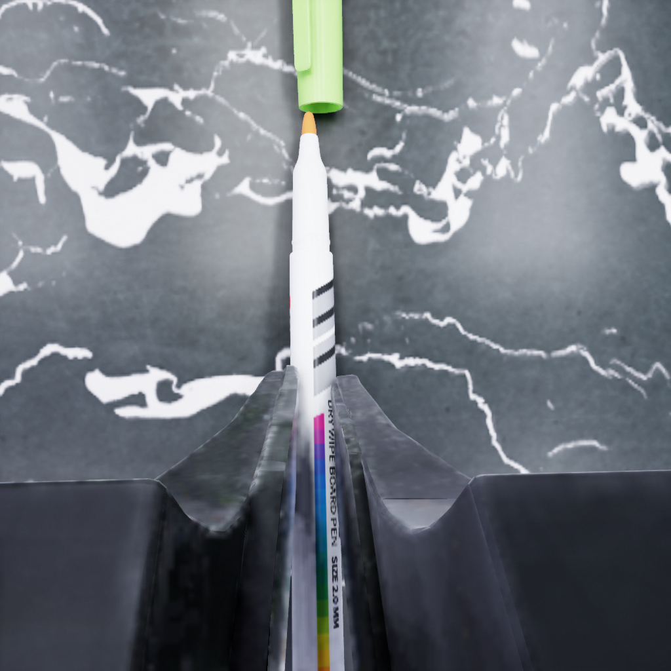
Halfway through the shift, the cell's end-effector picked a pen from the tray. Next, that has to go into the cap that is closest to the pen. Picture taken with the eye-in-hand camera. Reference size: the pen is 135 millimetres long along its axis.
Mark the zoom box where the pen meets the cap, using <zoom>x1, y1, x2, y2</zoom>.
<zoom>220, 70, 380, 230</zoom>
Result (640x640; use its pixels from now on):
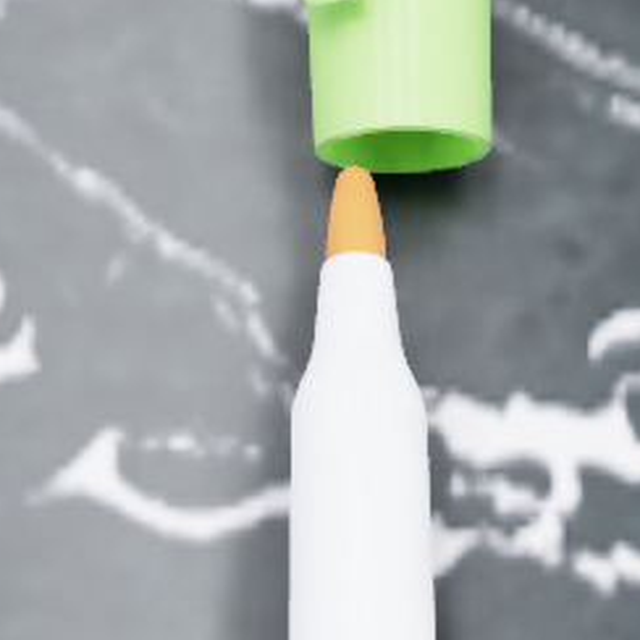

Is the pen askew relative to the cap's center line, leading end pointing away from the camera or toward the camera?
away

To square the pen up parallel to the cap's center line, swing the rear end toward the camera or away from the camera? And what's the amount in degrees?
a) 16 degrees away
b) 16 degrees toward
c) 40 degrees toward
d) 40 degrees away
a

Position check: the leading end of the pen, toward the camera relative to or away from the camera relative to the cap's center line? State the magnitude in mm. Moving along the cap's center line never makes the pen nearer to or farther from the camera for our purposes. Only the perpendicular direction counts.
3.1 mm toward

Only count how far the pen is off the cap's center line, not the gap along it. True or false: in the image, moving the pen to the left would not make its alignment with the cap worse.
False

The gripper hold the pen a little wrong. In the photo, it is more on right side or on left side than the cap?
Left side

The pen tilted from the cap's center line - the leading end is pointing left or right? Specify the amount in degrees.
0 degrees

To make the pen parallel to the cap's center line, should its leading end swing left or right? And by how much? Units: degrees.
0 degrees

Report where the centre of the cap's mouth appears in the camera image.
(403, 151)

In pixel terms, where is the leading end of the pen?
(354, 169)

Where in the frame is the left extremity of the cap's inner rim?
(326, 153)

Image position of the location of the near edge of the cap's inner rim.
(403, 130)

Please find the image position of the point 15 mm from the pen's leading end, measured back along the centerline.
(358, 401)

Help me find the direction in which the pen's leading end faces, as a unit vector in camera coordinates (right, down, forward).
[-0.02, -0.98, 0.20]

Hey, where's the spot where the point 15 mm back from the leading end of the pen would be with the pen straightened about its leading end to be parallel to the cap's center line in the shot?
(362, 423)

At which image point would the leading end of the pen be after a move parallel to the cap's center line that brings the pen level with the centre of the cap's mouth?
(353, 138)
